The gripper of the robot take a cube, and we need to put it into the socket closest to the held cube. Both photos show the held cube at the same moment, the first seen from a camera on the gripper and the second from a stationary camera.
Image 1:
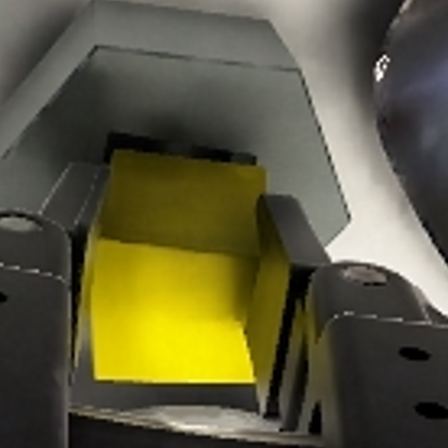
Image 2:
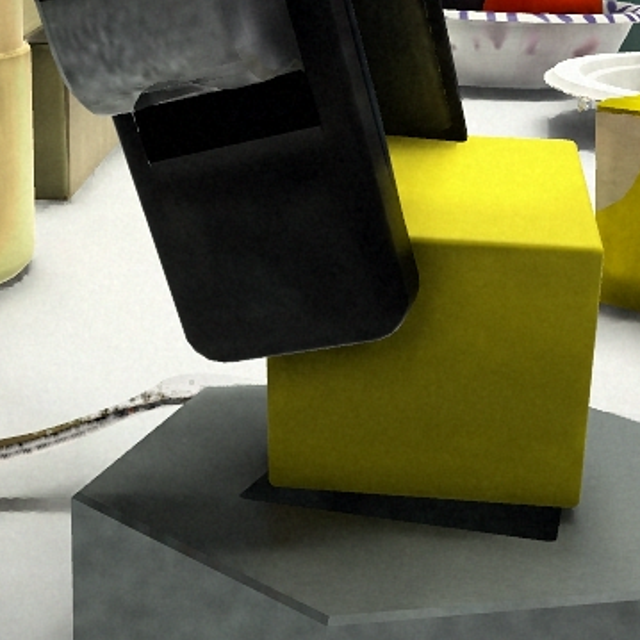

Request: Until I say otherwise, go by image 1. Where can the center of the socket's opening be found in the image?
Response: (171, 211)

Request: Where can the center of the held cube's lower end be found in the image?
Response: (189, 223)

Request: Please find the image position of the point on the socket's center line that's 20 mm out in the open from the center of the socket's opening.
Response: (184, 274)

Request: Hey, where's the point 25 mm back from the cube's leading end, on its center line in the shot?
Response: (176, 306)

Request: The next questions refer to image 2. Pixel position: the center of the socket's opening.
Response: (423, 470)

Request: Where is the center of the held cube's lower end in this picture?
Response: (431, 429)

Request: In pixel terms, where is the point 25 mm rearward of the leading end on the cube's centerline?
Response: (439, 216)

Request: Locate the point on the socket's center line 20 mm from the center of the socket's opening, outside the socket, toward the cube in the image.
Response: (433, 289)

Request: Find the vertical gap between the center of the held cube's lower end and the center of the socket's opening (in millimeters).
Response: 3.7 mm

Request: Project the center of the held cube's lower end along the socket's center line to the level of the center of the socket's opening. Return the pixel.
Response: (429, 461)

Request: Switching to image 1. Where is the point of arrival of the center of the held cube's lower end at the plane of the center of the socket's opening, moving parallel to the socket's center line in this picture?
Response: (186, 213)

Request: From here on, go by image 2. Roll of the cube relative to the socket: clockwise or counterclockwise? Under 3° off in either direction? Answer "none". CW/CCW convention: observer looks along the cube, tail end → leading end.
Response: counterclockwise

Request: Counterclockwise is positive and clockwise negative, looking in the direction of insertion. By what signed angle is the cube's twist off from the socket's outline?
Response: +9°

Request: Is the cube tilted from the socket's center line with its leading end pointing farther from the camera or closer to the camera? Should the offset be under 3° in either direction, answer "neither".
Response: farther

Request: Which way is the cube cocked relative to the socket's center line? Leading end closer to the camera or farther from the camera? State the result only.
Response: farther

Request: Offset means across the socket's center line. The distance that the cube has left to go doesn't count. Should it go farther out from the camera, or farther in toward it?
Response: Farther in toward the camera, 2.9 mm.

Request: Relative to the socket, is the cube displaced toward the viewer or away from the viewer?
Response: Away from the viewer

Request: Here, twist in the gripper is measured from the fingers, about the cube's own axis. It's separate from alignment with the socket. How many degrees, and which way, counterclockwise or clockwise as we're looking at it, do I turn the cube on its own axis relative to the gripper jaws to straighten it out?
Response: 8 degrees clockwise

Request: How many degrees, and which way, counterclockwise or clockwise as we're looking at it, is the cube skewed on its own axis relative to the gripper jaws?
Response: 8 degrees counterclockwise
